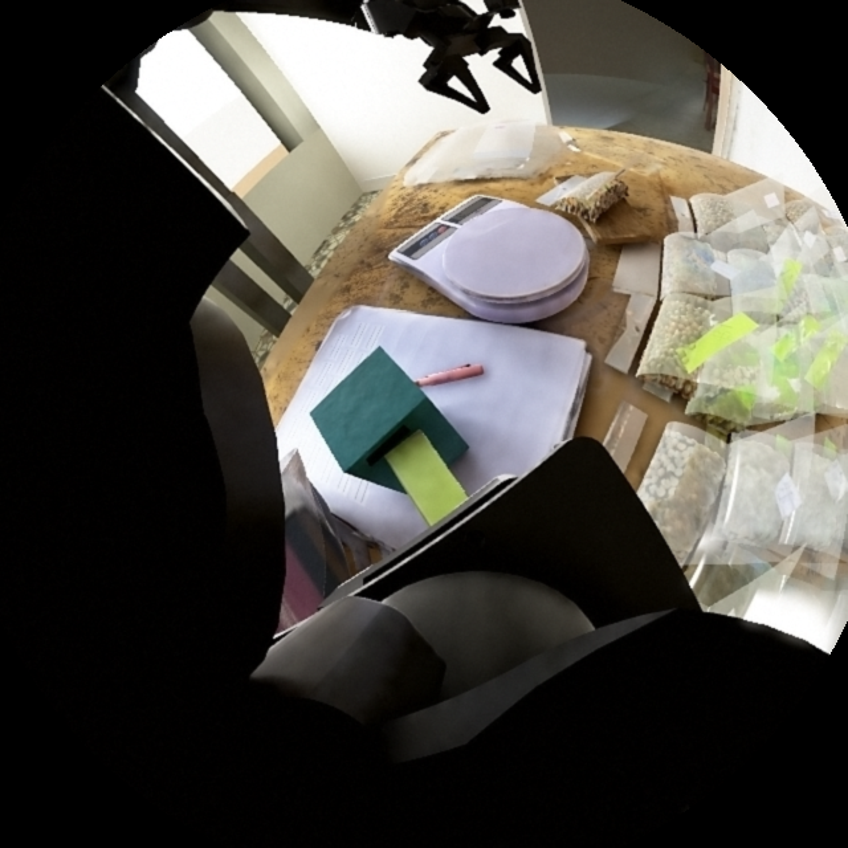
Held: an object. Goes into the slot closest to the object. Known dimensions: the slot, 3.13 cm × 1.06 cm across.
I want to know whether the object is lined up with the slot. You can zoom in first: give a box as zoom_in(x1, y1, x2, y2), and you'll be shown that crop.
zoom_in(310, 360, 490, 540)
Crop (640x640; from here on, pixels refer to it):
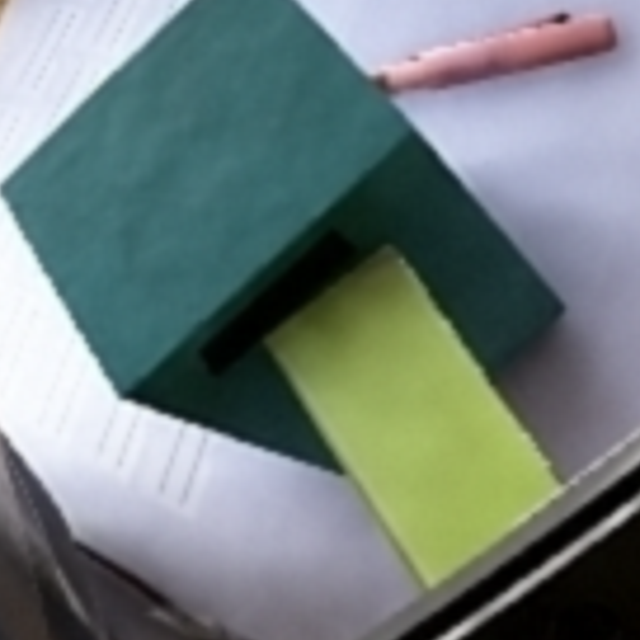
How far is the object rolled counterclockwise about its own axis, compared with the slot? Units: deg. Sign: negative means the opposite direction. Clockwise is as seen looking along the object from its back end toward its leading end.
-1
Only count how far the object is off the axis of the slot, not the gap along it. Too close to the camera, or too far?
Too far.
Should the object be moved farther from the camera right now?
No
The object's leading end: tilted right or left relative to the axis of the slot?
Right
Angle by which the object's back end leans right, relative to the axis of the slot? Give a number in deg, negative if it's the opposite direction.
-4
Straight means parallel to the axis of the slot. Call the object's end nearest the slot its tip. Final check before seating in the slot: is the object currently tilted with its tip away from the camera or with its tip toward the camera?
It is tilted with its tip 4° toward the camera.
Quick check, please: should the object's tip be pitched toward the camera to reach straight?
No
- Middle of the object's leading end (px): [330, 295]
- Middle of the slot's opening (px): [272, 305]
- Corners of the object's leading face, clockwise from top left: [262, 339], [389, 243], [398, 251], [274, 345]
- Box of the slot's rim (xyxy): [184, 228, 359, 377]
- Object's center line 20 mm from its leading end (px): [396, 394]
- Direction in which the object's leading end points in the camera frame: [-0.53, -0.74, 0.43]
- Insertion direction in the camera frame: [-0.57, -0.67, 0.48]
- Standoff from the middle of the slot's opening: 2.2 mm
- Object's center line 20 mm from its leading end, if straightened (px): [402, 386]
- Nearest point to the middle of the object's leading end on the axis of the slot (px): [280, 315]
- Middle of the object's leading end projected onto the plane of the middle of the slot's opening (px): [323, 285]
